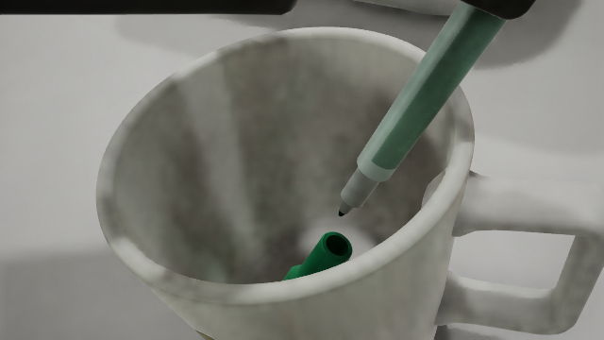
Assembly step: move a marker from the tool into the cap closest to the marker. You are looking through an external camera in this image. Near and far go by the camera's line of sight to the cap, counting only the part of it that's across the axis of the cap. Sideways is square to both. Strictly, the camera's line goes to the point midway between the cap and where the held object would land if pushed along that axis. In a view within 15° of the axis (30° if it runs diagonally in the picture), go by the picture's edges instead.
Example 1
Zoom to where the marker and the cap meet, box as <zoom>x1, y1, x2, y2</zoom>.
<zoom>260, 150, 420, 310</zoom>
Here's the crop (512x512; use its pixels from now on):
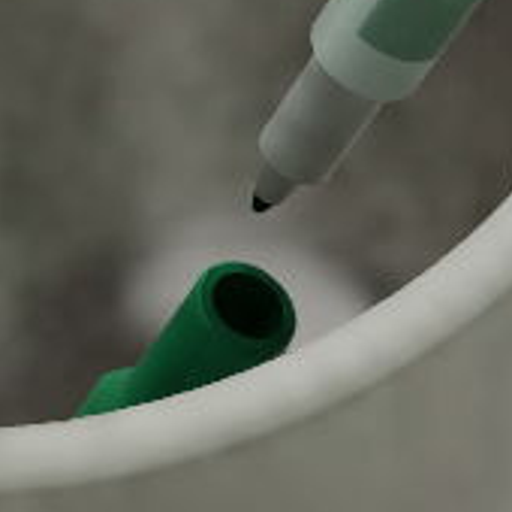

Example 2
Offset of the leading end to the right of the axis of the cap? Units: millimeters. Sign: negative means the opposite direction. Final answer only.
-4.4

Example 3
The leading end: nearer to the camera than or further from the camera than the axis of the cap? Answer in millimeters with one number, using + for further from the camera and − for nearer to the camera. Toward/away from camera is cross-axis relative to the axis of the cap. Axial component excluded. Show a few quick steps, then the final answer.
Leading end at (255,210), cap at (248,305)
Gap along the axis ≈ 7.4 mm
Pushed straight in, it lands at (223,257)
Its miss has a component of 23.7 px further from the camera
Scale that way ≈ 7.94 px/mm
Offset = 23.7 / 7.94 = 3.0 mm
Answer: 3.0

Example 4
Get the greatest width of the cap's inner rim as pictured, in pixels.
79

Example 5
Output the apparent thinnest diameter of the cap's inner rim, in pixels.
58

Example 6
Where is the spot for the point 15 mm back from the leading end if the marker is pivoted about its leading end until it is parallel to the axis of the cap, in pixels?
(328,107)

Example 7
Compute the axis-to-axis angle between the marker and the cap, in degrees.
1
